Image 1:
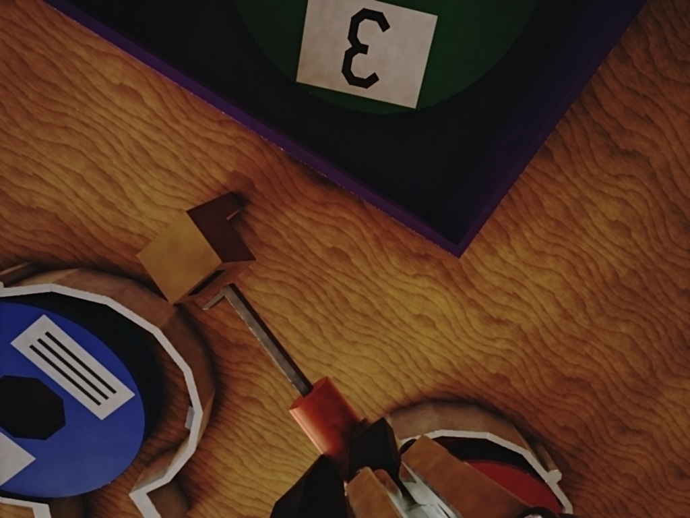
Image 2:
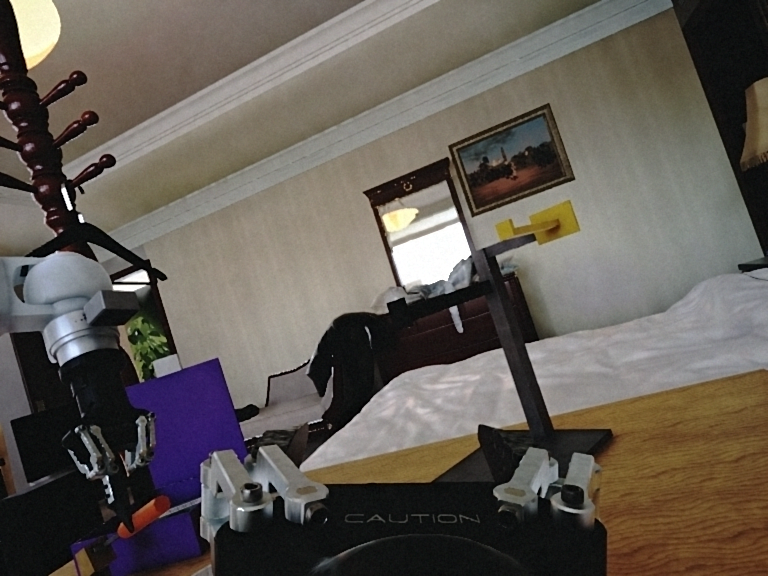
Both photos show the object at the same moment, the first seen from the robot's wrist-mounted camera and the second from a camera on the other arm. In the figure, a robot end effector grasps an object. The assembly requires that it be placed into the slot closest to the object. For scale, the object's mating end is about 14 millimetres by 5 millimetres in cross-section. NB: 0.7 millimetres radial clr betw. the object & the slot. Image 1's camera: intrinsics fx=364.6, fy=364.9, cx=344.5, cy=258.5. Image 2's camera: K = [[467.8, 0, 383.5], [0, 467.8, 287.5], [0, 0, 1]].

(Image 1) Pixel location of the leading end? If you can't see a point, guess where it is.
[217, 294]

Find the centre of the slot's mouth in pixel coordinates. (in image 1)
[206, 282]

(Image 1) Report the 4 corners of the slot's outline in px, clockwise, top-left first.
[186, 296], [217, 270], [225, 269], [196, 294]

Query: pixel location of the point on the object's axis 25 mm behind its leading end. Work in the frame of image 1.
[257, 346]

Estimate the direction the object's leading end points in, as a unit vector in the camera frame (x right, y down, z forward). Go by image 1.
[-0.62, -0.78, 0.05]

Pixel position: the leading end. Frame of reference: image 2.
[100, 547]

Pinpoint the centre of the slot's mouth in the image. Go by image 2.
[97, 546]

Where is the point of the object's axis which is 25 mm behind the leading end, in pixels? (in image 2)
[110, 539]

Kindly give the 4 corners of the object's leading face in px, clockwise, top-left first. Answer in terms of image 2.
[92, 548], [105, 542], [107, 546], [94, 552]

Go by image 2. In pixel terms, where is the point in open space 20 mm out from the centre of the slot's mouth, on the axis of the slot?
[105, 540]

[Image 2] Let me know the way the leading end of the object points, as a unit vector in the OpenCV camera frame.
[-0.72, 0.56, 0.41]

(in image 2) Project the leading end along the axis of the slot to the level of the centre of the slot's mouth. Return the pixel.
[97, 549]

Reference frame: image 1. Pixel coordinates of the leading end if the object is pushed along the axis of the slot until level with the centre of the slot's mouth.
[209, 283]

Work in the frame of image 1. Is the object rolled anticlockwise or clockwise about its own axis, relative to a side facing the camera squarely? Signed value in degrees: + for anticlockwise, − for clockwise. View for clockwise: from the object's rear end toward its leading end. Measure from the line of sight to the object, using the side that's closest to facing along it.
24

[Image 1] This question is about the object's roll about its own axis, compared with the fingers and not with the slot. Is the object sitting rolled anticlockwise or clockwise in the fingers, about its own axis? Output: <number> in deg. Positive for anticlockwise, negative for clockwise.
6

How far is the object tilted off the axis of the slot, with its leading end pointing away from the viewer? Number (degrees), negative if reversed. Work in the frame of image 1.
-2

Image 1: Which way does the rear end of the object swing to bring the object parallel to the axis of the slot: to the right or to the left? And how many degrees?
2° left

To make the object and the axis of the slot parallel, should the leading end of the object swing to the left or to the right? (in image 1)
Right

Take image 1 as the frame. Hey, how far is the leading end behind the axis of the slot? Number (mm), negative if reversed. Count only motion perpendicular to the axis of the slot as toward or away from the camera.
3

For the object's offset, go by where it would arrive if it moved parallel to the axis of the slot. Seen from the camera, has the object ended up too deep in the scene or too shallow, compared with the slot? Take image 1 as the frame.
Too deep
